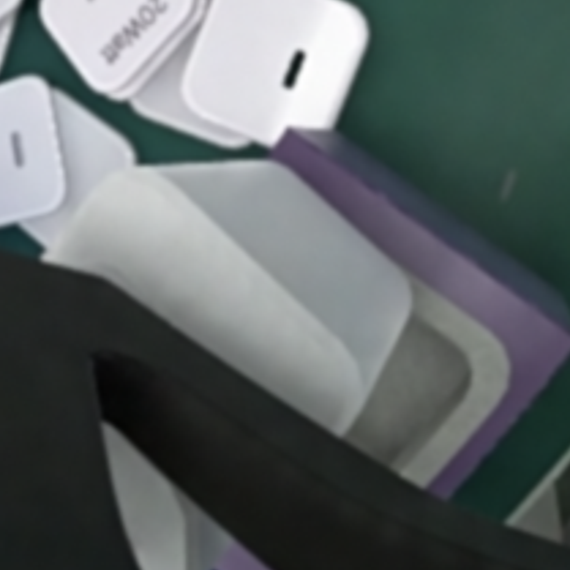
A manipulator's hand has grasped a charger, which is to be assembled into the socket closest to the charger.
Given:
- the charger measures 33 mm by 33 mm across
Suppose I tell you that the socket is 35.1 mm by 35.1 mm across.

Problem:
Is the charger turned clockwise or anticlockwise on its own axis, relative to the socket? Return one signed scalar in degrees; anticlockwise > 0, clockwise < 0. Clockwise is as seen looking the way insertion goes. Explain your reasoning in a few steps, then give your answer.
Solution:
Across its leading end, its midline runs from [194, 225] to [353, 374]
Matched to the socket, that would run from [188, 233] to [361, 366]
So it's rolled about 6° clockwise
=> -6

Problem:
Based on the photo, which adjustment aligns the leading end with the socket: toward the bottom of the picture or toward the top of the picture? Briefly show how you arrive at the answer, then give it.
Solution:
Leading end at [272, 299], socket at [326, 387]
Gap along the axis ≈ 2.0 mm
Pushed straight in, it lands at [276, 297]
Its miss has a component of 86.8 px toward the top of the picture
Scale that way ≈ 6.3 px/mm
Offset = 86.8 / 6.3 = 13.8 mm
=> down
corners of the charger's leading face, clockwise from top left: [262, 143], [430, 295], [282, 444], [132, 299]
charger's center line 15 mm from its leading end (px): [240, 321]
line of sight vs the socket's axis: 22 degrees
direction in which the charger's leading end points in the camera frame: [0.29, 0.02, 0.96]
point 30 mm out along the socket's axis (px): [270, 464]
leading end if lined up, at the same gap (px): [323, 391]
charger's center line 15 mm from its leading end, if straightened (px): [240, 321]
